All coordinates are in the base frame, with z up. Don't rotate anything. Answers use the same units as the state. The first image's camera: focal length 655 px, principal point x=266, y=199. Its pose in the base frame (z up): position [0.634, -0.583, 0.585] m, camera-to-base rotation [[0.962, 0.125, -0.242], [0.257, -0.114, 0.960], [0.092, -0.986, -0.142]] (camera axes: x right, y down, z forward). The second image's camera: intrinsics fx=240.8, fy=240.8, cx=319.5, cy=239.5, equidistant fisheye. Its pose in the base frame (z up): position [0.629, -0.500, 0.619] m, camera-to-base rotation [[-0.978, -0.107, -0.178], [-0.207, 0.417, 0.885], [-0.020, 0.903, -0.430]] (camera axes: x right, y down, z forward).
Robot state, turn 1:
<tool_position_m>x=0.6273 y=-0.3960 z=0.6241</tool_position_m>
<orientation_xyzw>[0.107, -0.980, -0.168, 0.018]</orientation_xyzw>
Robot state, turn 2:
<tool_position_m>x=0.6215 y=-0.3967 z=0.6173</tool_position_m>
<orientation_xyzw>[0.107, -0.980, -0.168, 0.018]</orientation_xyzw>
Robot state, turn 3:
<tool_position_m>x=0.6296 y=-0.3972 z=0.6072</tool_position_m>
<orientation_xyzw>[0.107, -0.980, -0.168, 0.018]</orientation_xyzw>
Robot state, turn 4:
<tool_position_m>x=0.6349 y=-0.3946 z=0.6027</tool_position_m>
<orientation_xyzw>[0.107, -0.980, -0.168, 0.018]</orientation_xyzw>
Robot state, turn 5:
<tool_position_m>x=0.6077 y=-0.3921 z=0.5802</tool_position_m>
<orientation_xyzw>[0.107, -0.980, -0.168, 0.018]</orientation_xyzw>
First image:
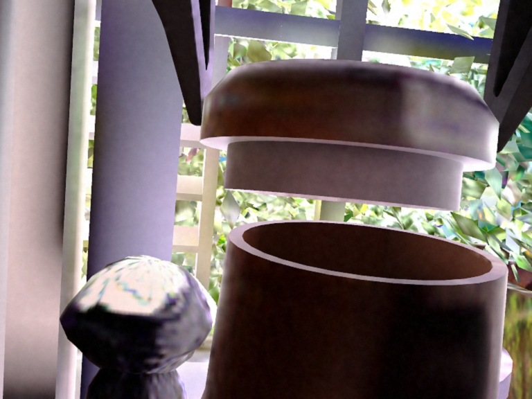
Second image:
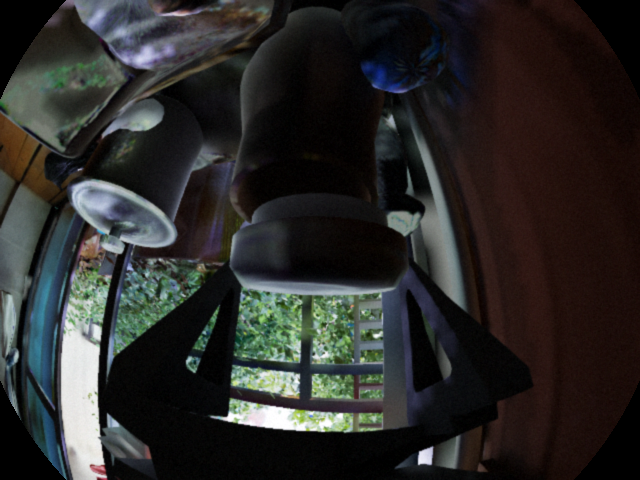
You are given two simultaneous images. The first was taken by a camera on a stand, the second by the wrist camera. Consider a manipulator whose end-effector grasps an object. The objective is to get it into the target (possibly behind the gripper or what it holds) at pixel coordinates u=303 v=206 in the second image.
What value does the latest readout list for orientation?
[0.107, -0.980, -0.168, 0.018]

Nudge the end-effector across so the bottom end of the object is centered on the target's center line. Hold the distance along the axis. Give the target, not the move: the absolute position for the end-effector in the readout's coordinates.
x=0.6157 y=-0.3861 z=0.5802

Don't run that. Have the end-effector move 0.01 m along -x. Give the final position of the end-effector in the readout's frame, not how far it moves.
x=0.5977 y=-0.3921 z=0.5802
